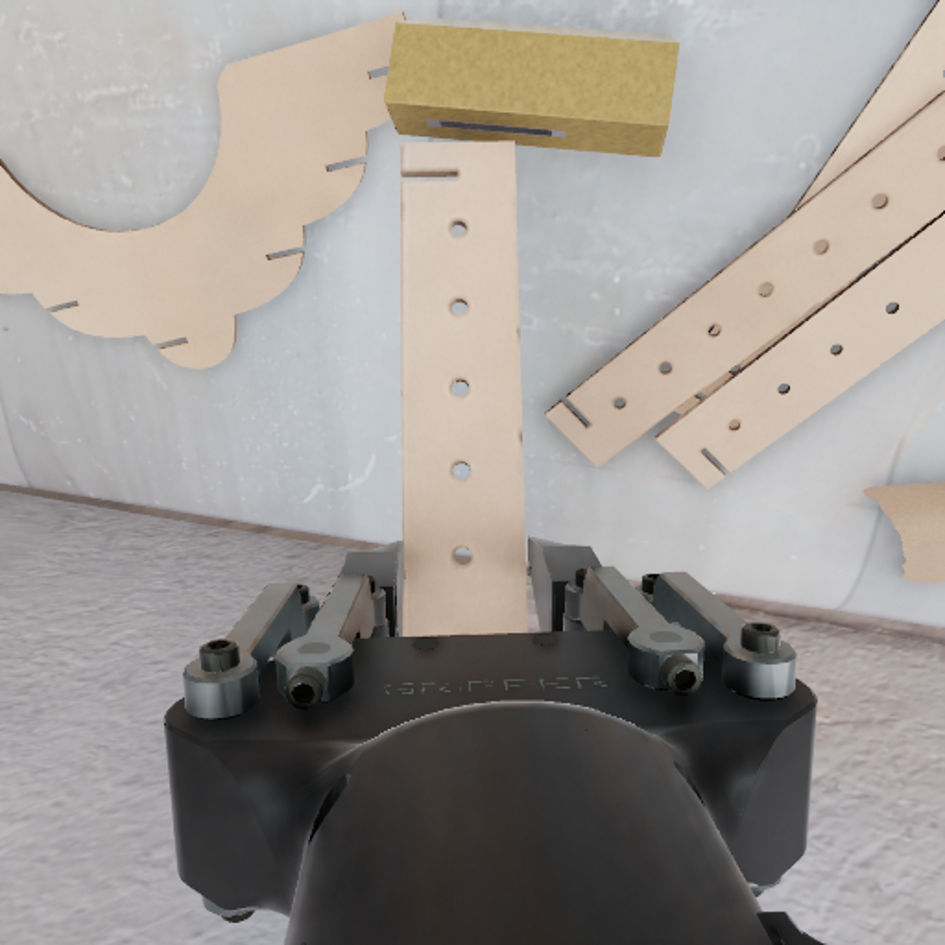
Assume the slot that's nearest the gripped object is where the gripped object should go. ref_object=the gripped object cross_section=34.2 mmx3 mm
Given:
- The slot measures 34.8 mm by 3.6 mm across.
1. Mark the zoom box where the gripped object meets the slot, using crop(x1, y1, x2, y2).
crop(250, 50, 840, 640)
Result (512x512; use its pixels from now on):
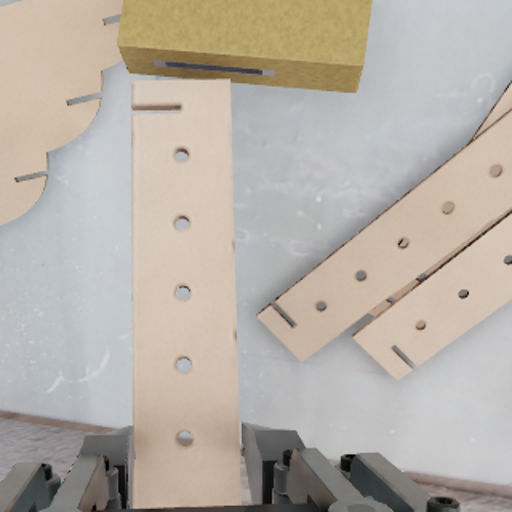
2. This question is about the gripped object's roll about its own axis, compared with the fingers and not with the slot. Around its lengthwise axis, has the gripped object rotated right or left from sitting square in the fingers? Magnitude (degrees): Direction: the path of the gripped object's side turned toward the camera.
3° left
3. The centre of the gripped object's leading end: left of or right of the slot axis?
Left
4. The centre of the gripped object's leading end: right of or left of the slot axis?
Left
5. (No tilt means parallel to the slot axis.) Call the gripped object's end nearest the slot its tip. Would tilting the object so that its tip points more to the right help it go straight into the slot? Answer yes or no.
yes
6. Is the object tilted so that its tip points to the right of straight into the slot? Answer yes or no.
no
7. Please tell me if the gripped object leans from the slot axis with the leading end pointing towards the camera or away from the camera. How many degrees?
6° away
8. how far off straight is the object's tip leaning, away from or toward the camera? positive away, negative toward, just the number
+6°
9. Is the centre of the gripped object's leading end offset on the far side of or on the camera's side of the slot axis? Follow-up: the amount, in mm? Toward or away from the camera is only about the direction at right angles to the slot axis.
3.6 mm to the camera's side
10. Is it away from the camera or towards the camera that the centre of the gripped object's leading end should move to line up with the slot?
Away
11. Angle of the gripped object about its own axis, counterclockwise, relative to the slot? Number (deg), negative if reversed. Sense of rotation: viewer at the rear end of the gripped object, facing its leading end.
-6
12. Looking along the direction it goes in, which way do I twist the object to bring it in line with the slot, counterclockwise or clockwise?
Twist it 6° counterclockwise.
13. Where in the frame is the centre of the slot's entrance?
(213, 68)
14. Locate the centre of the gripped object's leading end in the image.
(180, 82)
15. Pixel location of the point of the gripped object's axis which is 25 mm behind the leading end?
(181, 150)
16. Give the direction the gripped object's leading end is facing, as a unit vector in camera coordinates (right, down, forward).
[-0.02, -0.99, 0.15]
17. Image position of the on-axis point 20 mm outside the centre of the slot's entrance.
(205, 122)
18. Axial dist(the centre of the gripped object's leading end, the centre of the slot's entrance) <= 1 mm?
No
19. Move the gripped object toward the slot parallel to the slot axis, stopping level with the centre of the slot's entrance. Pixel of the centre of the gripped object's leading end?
(184, 58)
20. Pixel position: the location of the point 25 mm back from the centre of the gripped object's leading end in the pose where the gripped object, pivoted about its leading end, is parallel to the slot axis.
(170, 152)
